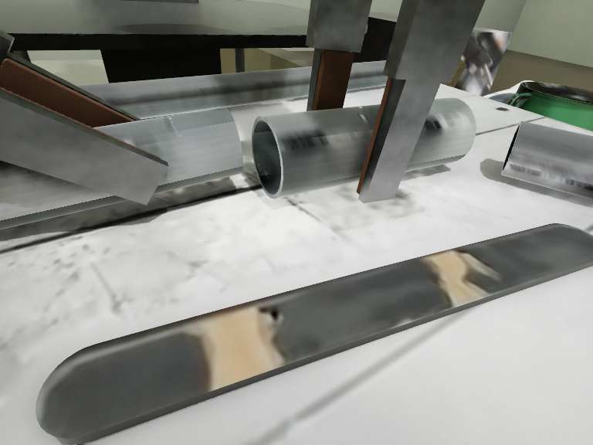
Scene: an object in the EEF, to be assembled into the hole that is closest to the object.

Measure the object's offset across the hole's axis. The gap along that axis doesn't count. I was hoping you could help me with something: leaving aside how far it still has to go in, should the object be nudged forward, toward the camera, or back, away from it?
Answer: forward
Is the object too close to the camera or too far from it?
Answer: Too far
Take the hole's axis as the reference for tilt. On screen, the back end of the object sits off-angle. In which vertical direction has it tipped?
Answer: Down
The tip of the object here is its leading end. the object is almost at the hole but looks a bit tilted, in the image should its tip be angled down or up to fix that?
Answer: its tip should be angled down.
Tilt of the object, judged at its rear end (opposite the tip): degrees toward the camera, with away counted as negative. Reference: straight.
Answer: -2°
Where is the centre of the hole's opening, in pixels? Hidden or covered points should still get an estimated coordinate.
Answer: (267, 158)
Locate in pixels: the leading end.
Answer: (232, 141)
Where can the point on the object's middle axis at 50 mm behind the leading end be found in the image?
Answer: (97, 167)
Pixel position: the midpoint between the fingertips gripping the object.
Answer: (147, 160)
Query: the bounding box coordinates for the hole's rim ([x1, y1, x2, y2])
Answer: [254, 120, 282, 194]
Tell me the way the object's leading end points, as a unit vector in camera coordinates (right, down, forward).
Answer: [0.90, -0.27, 0.35]
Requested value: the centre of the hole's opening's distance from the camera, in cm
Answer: 13.5 cm
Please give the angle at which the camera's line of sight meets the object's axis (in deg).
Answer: 77 degrees
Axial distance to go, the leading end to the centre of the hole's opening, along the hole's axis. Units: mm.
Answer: 9.9 mm
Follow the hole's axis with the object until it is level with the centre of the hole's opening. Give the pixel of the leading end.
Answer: (255, 138)
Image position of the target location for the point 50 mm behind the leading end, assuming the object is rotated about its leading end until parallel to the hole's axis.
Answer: (94, 161)
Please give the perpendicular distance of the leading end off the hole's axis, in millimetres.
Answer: 13.5 mm
